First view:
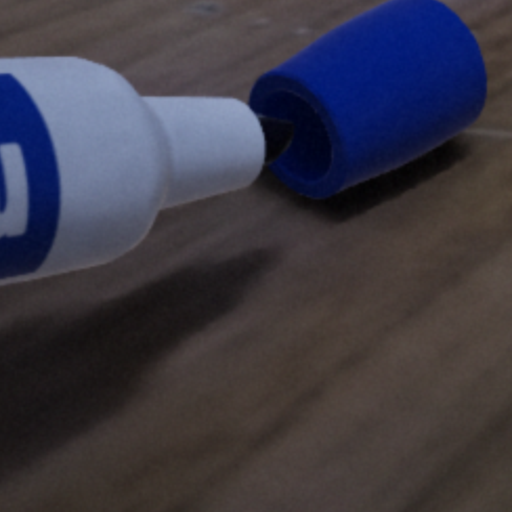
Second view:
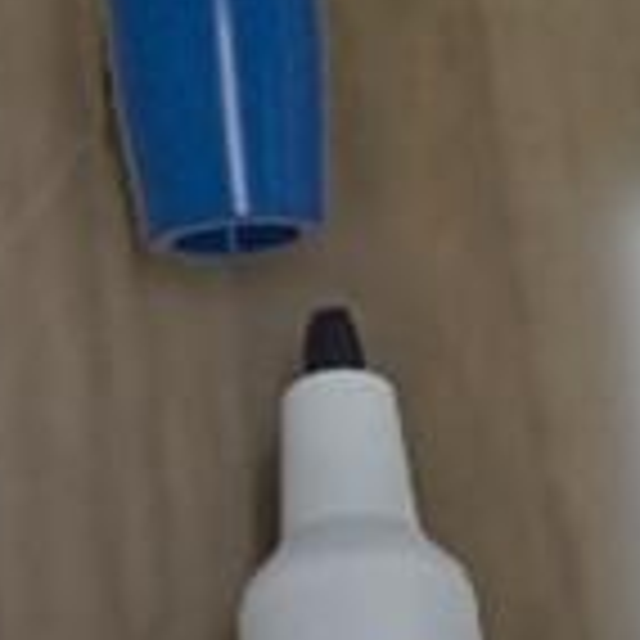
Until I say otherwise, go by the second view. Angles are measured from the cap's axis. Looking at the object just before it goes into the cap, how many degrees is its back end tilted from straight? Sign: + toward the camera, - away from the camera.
+18°
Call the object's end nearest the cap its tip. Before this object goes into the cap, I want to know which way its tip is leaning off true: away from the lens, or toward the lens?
Away from the lens
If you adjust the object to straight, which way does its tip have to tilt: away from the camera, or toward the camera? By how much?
Toward the camera, 18 degrees
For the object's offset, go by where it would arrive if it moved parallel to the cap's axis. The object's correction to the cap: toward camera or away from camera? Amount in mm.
Away from camera, 5.3 mm.
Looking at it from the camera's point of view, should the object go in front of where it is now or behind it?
behind
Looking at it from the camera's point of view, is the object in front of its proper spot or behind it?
front
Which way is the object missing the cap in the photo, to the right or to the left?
It's missing it to the right.
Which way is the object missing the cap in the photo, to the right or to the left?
It's missing it to the right.
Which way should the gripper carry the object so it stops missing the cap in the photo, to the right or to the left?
It should carry it to the left.
